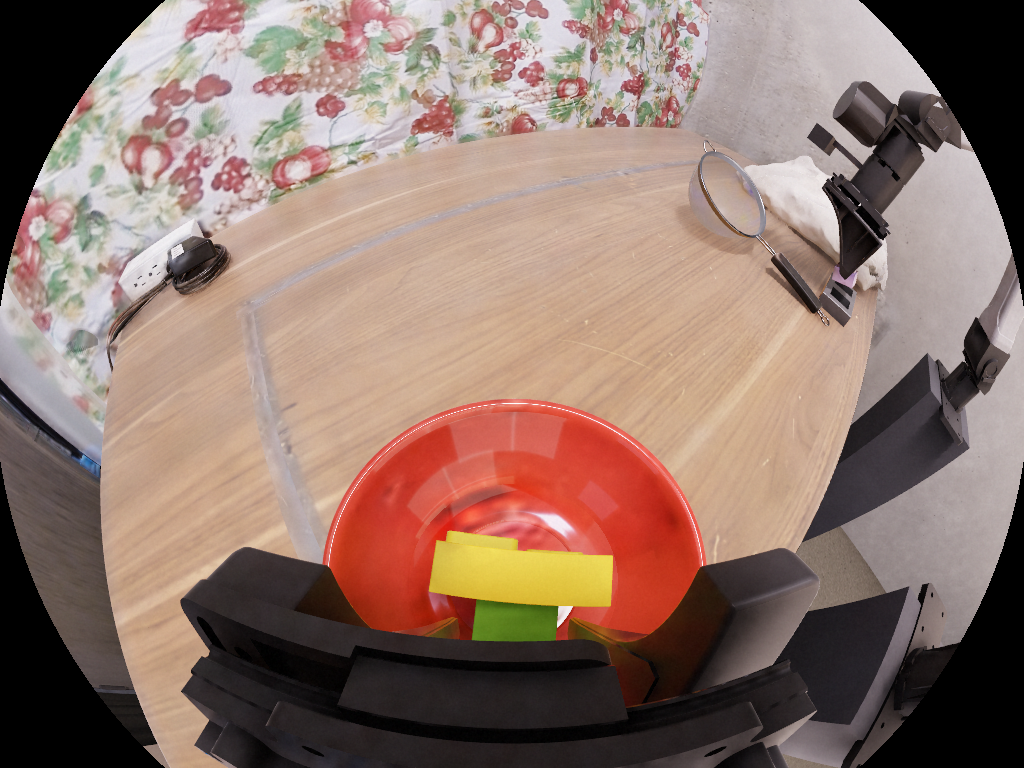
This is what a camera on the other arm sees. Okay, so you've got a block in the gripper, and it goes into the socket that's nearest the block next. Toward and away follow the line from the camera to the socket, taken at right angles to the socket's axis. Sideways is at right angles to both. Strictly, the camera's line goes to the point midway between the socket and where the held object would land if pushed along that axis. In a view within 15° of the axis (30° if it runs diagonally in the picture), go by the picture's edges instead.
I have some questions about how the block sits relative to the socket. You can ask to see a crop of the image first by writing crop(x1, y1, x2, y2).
crop(780, 250, 880, 350)
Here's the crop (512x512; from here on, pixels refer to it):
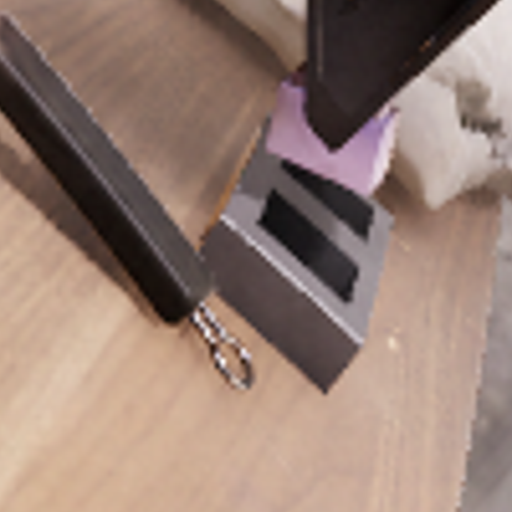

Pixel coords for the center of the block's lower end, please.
(326, 162)

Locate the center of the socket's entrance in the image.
(310, 245)

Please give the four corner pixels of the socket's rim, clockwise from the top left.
(272, 187), (360, 266), (349, 307), (256, 223)

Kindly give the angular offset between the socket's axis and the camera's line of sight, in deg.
71°

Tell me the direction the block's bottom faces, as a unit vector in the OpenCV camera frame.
[0.12, 0.79, 0.60]

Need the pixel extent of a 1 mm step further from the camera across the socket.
1.1

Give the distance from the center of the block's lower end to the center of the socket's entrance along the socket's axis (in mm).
20 mm

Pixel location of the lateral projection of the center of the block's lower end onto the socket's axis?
(347, 191)

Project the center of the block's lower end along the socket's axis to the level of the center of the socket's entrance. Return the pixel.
(289, 215)

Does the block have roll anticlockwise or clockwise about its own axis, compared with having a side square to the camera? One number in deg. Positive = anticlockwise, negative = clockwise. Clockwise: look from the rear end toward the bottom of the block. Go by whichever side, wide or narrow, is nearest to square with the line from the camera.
-8

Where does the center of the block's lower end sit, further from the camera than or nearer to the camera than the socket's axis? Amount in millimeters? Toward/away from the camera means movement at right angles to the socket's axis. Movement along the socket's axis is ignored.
Can't tell exactly from this view: probably between 7 mm nearer and 12 mm further. I'd look again from closer, or from another side.

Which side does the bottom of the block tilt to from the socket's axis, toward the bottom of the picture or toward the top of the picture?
Down

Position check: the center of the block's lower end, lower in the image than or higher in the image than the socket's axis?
Higher

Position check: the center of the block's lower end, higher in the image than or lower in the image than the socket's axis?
Higher
